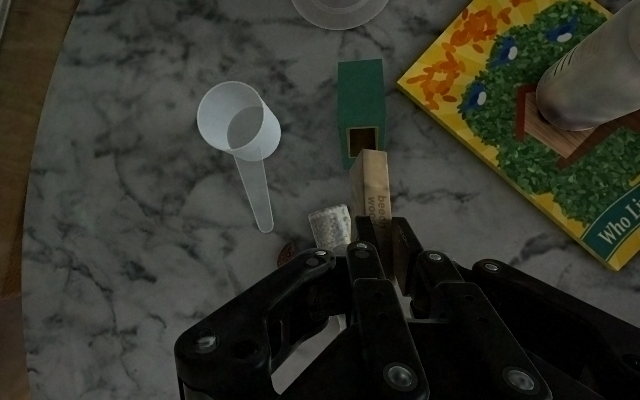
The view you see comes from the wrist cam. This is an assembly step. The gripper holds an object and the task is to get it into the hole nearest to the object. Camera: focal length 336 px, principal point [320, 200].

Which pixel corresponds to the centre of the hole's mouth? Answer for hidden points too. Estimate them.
[362, 143]

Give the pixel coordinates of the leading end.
[367, 161]

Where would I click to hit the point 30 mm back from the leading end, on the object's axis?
[369, 208]

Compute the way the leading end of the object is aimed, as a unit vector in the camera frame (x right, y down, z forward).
[0.02, -0.91, 0.42]

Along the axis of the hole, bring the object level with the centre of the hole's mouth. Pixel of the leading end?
[366, 138]

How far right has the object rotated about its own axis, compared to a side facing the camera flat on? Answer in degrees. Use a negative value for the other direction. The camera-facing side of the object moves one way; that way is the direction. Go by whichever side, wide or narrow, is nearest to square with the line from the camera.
+20

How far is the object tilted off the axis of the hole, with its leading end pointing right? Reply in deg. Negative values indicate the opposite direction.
0

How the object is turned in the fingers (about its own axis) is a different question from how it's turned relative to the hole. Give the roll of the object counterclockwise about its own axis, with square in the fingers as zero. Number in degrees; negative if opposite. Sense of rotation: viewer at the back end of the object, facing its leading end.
-10

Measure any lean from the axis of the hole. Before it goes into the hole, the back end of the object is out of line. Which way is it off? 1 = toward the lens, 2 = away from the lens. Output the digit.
2

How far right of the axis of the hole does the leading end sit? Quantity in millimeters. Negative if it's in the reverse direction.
+2

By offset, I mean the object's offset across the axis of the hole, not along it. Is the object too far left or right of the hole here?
right

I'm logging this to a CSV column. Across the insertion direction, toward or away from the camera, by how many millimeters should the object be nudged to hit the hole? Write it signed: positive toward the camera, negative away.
-4

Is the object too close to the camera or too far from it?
Too close

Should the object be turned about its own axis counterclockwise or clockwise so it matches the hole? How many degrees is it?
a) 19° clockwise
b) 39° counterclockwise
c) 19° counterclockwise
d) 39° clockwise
c

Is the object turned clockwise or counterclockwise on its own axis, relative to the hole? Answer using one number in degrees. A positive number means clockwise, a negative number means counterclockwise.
+19
